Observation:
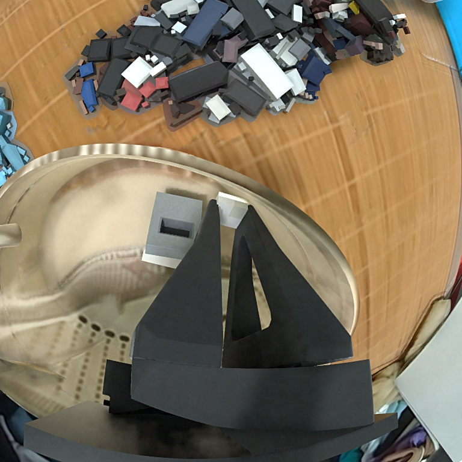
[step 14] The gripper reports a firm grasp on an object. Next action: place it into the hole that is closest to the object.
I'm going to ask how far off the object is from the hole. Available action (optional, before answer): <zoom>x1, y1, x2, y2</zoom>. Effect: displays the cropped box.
<zoom>120, 140, 290, 310</zoom>
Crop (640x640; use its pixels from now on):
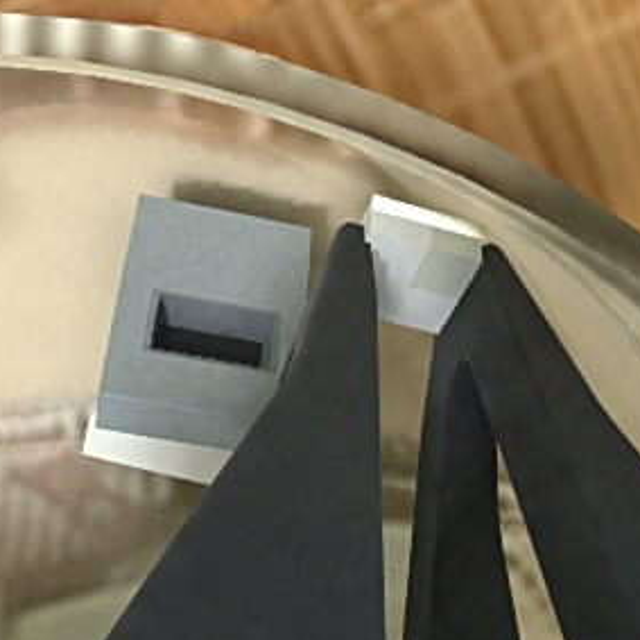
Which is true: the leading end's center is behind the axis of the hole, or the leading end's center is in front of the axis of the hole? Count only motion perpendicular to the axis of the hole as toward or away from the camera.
in front
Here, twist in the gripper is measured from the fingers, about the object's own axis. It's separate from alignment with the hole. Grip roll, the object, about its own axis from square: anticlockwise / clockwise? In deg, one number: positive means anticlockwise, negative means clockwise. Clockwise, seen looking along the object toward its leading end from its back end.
-1
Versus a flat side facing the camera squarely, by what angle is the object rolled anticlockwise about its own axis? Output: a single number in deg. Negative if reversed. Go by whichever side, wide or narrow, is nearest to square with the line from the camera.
18
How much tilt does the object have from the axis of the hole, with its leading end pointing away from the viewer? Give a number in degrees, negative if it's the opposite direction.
-5
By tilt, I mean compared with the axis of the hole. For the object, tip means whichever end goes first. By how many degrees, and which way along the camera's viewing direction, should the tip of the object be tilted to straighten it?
5° away from the camera
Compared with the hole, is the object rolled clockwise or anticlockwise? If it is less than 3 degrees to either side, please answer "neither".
clockwise
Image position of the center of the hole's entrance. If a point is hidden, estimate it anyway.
(213, 331)
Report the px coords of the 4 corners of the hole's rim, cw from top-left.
(159, 293), (274, 314), (269, 369), (149, 348)
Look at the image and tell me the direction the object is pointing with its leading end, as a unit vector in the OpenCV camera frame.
[-0.34, 0.57, 0.75]
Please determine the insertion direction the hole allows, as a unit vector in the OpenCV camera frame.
[-0.35, 0.50, 0.80]
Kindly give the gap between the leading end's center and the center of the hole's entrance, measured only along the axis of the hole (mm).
26 mm
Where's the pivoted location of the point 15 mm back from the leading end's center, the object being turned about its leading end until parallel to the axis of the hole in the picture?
(431, 237)
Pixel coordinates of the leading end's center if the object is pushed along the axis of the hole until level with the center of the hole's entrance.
(337, 392)
